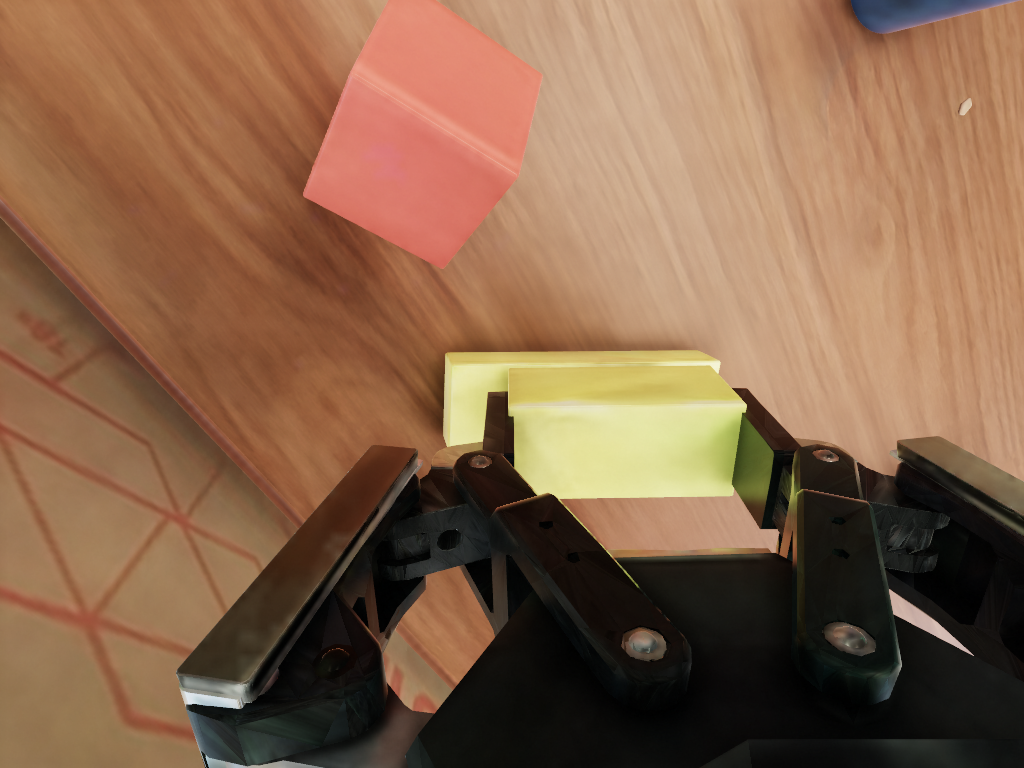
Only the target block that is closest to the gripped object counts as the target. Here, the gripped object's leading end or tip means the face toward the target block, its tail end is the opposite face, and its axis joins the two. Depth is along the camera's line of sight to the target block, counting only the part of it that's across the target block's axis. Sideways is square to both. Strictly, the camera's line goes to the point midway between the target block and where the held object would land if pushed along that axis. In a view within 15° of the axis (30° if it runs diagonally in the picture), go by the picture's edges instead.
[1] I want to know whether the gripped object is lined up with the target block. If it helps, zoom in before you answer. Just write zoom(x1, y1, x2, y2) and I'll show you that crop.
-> zoom(300, 130, 810, 640)
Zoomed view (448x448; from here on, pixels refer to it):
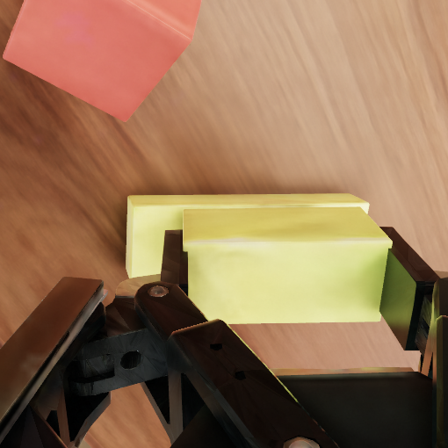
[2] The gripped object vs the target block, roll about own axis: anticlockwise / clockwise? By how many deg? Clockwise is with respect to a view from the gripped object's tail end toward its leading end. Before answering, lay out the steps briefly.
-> Across its leading end, its midline runs from [183, 245] to [356, 242]
Matched to the target block, that would run from [183, 238] to [355, 249]
So it's rolled about 5° anticlockwise
Answer: 5 degrees anticlockwise
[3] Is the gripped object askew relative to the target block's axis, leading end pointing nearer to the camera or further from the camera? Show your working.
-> Leading end at [269, 244]
20 mm back along its center line: [279, 271]
If it were straight, that would be at [295, 268]
The difference has a component of 7.1 px nearer to the camera
At about 2.65 px/mm, that's 7.1 / 2.65 = 2.7 mm
Its tail end leans asin(2.7 / 20) = 8° that way, so its leading end points further from the camera
Answer: Further
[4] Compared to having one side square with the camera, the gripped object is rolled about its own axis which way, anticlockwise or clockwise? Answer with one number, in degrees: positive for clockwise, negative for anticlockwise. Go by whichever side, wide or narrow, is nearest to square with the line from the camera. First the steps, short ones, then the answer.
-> Across its leading end, its midline runs from [183, 245] to [356, 242]
Square to the camera, that would run from [189, 271] to [354, 215]
So it's rolled about 20° clockwise
Answer: 20
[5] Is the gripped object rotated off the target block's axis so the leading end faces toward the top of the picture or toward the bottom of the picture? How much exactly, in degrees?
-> 12 degrees up
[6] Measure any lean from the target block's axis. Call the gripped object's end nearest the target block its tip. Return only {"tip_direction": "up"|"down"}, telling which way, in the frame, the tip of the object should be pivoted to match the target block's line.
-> {"tip_direction": "down"}
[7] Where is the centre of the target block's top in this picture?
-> [254, 242]
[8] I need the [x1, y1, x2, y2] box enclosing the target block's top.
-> [130, 202, 370, 286]
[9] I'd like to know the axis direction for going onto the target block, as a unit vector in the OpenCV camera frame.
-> [-0.24, -0.34, 0.91]
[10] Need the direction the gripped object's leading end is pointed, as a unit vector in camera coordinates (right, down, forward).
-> [0.00, -0.39, 0.92]
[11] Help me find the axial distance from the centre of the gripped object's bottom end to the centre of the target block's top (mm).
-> 8.6
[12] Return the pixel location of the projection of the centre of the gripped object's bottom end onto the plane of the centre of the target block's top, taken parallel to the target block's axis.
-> [260, 235]
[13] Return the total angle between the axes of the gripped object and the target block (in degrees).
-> 14
